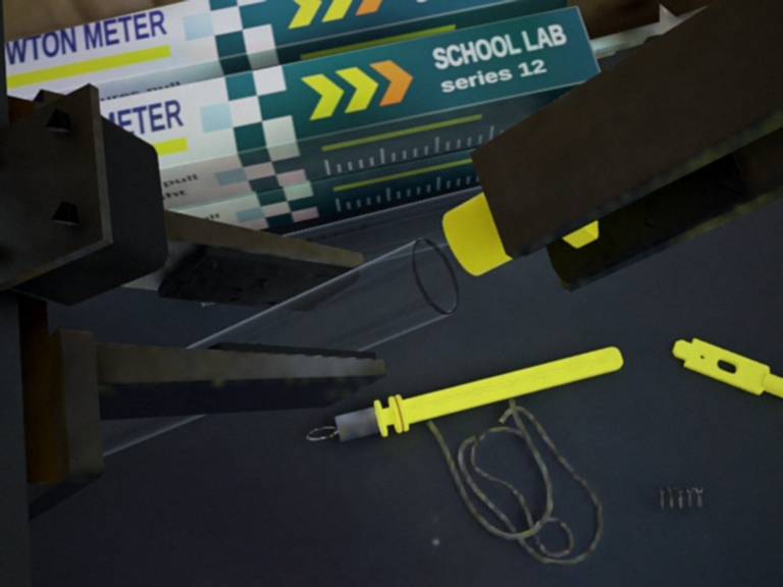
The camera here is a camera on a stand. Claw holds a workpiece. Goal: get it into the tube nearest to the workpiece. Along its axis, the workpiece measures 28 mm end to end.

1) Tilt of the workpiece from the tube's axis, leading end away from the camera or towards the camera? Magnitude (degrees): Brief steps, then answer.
If it were straight, the workpiece would be seen about 66° from end-on
It's seen about 71° from end-on
Its tail end leans 71 - 66 = 5° away from the camera, so its leading end points towards the camera
Final answer: Towards, 5°
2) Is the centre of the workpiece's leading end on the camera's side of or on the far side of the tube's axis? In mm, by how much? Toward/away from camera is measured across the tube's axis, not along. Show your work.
Leading end at (461, 244), tube at (437, 276)
Gap along the axis ≈ 7.0 mm
Pushed straight in, it lands at (435, 256)
Its miss has a component of 7.0 px away from the camera
Scale that way ≈ 1.87 px/mm
Offset = 7.0 / 1.87 = 3.7 mm
Final answer: Far side, 3.7 mm
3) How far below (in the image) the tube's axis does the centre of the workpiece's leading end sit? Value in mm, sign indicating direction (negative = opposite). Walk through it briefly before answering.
Leading end at (461, 244), tube at (437, 276)
Gap along the axis ≈ 7.0 mm
Pushed straight in, it lands at (435, 256)
Its miss has a component of 18.5 px up in the image
Scale that way ≈ 4.34 px/mm
Offset = 18.5 / 4.34 = 4.3 mm
Final answer: -4.3
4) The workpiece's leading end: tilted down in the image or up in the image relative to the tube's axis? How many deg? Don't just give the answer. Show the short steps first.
Leading end at (461, 244)
10 mm back along its center line: (498, 225)
If it were straight, that would be at (498, 227)
The difference has a component of 2.7 px up in the image
At about 4.47 px/mm, that's 2.7 / 4.47 = 0.6 mm
Its tail end leans asin(0.6 / 10) = 3° that way, so its leading end points down in the image
Final answer: Down, 3°
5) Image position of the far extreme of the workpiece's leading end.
(471, 240)
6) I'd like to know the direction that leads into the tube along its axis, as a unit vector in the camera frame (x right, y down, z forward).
[-0.80, 0.35, 0.48]
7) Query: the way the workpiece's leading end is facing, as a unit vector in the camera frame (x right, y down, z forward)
[-0.81, 0.42, 0.41]
